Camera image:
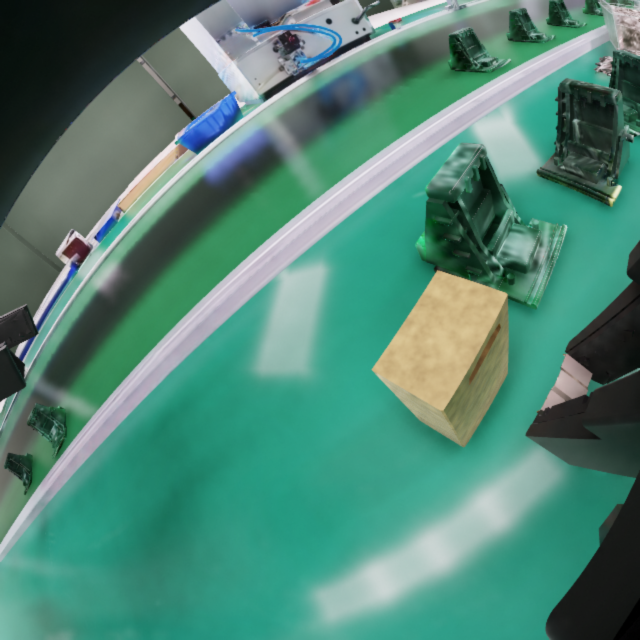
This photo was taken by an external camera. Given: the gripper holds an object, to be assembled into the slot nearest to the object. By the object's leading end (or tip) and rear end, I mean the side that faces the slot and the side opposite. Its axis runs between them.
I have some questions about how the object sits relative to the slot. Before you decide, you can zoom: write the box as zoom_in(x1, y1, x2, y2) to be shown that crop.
zoom_in(400, 280, 570, 450)
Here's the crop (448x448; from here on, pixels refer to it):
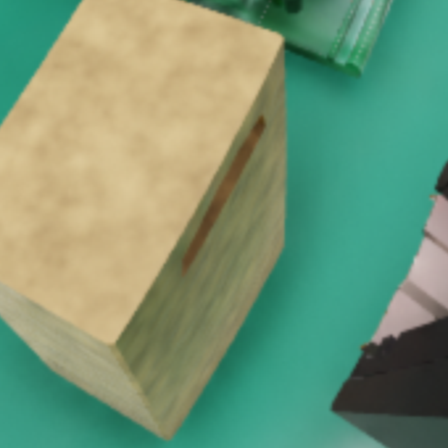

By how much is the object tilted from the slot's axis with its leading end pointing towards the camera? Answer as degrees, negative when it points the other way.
23

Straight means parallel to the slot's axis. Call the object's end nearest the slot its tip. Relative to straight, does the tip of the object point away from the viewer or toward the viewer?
toward

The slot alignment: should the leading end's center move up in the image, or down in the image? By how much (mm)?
0.5 mm down

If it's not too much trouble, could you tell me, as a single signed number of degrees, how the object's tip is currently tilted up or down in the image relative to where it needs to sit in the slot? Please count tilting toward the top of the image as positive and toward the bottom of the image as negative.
+9°

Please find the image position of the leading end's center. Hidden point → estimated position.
[404, 266]

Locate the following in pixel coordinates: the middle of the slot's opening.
[225, 189]

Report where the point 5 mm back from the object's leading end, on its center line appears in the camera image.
[440, 293]

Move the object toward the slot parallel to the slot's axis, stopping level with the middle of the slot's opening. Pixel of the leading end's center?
[224, 182]

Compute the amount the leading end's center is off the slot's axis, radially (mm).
1.7
